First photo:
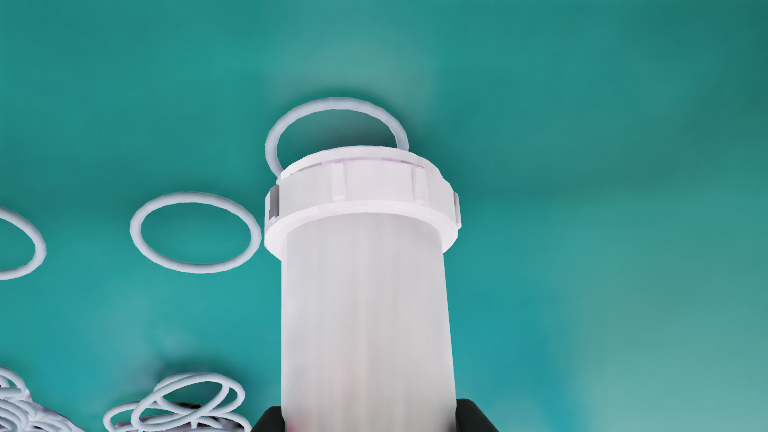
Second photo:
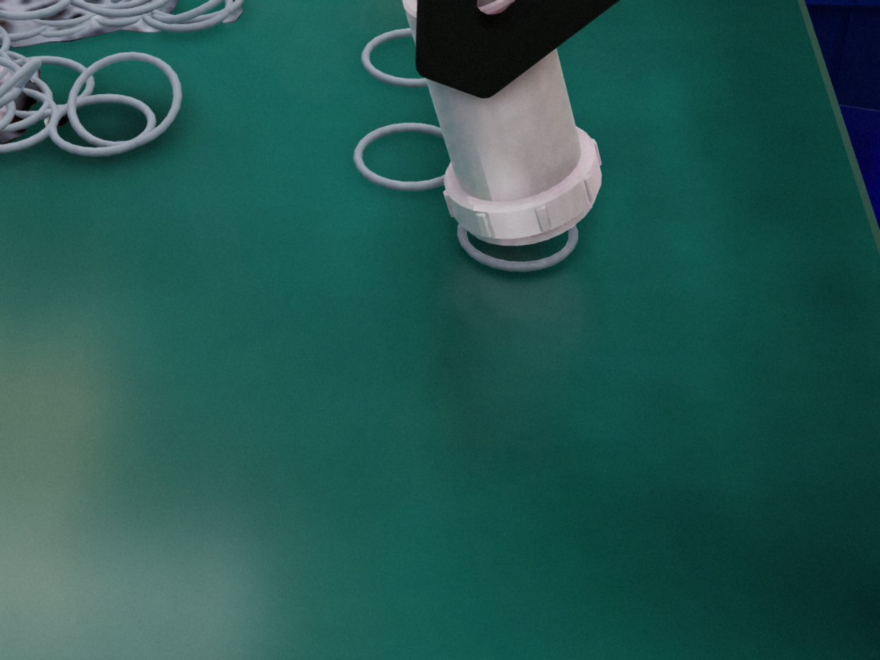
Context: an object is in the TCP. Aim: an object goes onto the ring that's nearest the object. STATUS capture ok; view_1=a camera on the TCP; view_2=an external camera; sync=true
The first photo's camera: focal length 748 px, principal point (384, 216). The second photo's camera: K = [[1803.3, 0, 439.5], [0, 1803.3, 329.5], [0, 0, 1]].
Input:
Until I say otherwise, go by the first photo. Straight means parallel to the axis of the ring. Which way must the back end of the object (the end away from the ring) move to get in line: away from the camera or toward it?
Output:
Toward it

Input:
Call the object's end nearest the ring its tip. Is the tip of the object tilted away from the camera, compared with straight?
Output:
No

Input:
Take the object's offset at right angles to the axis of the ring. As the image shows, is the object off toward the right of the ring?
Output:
Yes

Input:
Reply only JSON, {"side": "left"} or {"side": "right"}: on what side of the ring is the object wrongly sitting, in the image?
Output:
{"side": "right"}

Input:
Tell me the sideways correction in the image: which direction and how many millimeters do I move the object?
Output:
Left, 3.4 mm

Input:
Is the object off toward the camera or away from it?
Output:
toward

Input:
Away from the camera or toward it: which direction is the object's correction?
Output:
Away from the camera.
